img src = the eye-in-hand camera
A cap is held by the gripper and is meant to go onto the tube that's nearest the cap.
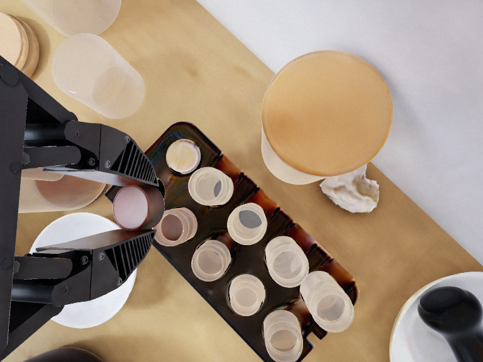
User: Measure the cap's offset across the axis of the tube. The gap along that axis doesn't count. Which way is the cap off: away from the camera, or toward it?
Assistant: away
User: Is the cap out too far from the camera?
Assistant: Yes
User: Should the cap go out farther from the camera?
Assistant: No
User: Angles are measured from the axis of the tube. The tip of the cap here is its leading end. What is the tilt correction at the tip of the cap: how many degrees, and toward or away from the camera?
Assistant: 15.2° away from the camera
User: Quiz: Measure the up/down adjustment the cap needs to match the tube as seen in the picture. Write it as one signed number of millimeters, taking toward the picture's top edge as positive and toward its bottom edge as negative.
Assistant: -18.1 mm
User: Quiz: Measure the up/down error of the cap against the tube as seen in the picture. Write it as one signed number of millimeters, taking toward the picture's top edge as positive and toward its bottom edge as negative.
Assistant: +18.1 mm
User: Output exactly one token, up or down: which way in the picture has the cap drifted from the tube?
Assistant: up
